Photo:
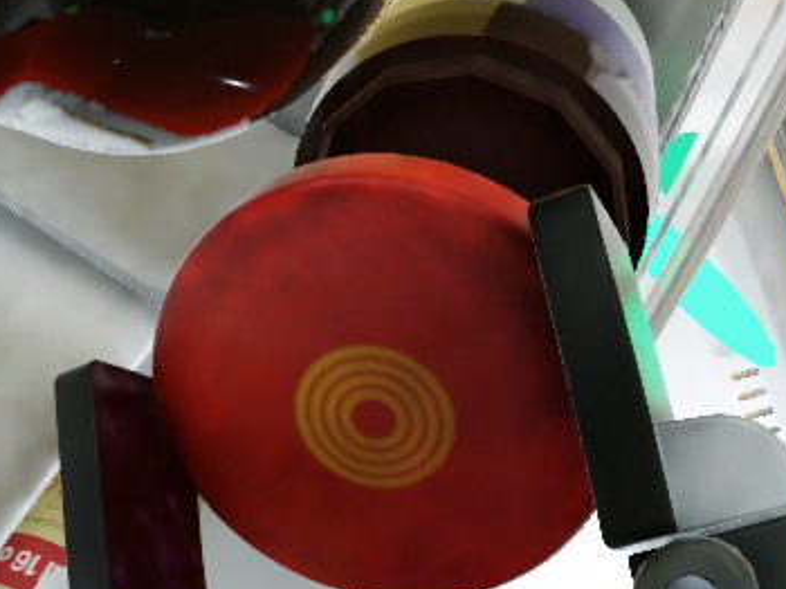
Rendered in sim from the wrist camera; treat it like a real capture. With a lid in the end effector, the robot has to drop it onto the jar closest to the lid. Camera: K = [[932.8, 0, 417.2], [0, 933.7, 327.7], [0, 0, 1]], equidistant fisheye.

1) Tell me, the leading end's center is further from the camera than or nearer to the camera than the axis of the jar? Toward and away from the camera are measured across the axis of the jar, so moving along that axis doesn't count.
further

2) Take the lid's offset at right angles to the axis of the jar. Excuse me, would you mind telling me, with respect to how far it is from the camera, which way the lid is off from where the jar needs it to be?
Too far from the camera

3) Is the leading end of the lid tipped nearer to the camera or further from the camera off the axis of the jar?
further

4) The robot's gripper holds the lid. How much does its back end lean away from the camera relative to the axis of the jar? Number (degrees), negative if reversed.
-7
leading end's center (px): (392, 379)
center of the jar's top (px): (458, 229)
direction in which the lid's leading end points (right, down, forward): [0.19, -0.42, 0.89]
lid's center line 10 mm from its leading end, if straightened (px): (373, 422)
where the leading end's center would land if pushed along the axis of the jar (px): (445, 255)
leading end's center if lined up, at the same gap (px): (406, 349)
